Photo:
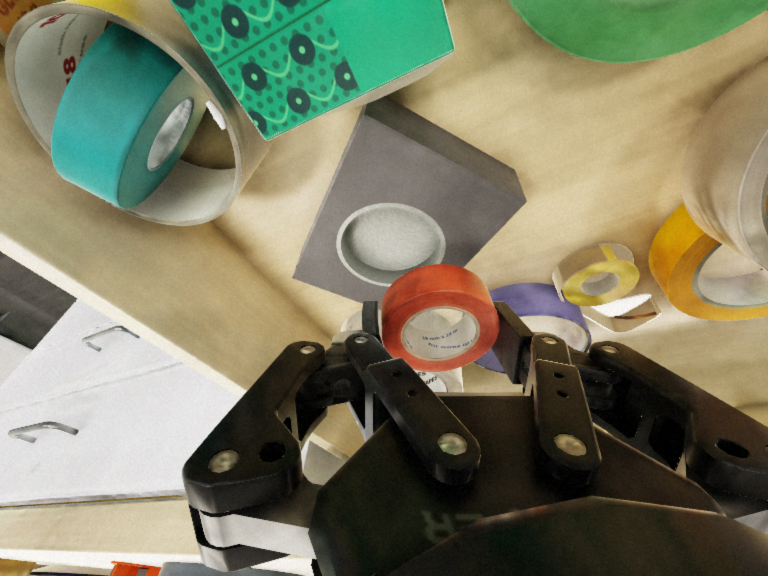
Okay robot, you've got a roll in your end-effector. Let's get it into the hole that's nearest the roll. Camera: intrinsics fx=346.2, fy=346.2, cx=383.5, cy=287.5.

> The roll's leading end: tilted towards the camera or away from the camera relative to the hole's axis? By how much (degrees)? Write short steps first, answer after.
If it were straight, the roll would be seen about 51° from end-on
It's seen about 43° from end-on
Its rear end leans 51 - 43 = 8° towards the camera, so its leading end points away from the camera
=> 8° away
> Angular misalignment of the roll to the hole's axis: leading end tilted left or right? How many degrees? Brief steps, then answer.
Leading end at (434, 307)
10 mm back along its center line: (437, 321)
If it were straight, that would be at (435, 323)
The difference has a component of 1.8 px right
At about 2.12 px/mm, that's 1.8 / 2.12 = 0.8 mm
Its rear end leans asin(0.8 / 10) = 5° that way, so its leading end points left
=> 5° left
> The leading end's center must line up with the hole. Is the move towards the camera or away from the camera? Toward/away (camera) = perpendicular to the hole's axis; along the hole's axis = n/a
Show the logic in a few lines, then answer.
Leading end at (434, 307), hole at (390, 249)
Gap along the axis ≈ 32.2 mm
Pushed straight in, it lands at (432, 263)
Its miss has a component of 13.3 px away from the camera
Scale that way ≈ 1.35 px/mm
Offset = 13.3 / 1.35 = 9.9 mm
=> towards
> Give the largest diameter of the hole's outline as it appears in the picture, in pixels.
100
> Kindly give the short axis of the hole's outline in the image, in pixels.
76
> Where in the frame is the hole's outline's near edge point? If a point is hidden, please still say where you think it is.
(388, 206)
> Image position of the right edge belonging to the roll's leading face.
(488, 305)
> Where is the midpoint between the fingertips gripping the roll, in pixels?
(433, 316)
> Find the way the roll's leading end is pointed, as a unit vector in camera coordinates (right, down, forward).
[-0.01, -0.63, 0.78]
